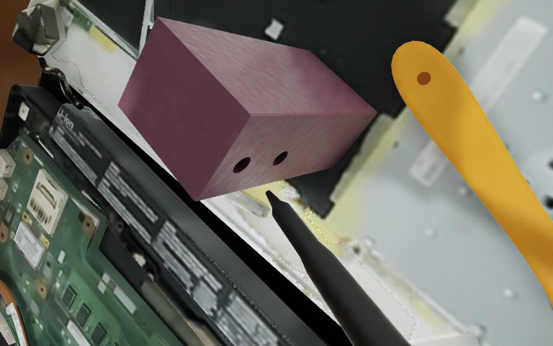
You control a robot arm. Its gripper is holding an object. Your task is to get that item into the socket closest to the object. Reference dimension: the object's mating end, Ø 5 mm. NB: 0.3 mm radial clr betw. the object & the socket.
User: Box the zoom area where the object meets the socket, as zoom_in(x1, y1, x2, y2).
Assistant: zoom_in(180, 90, 370, 280)
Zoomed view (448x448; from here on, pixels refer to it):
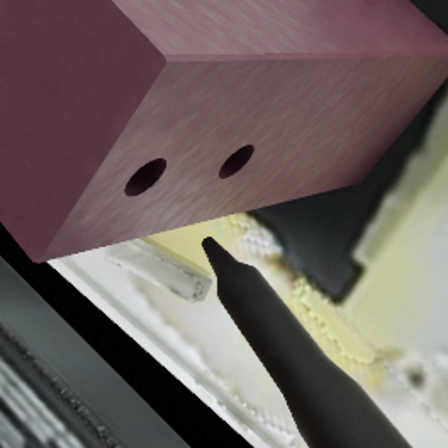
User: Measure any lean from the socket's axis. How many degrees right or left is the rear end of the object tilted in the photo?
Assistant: 4° left.
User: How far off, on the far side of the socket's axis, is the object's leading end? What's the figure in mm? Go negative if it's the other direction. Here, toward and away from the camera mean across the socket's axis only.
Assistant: -2.6
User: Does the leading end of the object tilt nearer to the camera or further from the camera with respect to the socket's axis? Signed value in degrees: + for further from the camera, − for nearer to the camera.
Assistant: 25
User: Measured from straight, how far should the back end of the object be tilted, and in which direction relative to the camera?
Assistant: 25°, away from the camera
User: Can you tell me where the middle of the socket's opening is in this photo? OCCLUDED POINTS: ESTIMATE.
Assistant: (145, 177)
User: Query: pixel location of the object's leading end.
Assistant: (207, 242)
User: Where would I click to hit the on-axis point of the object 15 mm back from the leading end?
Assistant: (278, 339)
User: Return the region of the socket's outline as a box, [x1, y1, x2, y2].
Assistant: [124, 157, 166, 197]
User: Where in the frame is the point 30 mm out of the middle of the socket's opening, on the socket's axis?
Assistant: (333, 389)
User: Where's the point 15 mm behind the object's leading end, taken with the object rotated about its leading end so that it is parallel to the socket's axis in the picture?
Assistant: (305, 352)
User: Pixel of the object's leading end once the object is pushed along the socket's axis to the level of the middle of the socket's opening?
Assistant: (141, 167)
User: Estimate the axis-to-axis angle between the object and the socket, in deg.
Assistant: 25
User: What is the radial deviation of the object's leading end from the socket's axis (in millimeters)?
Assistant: 2.7
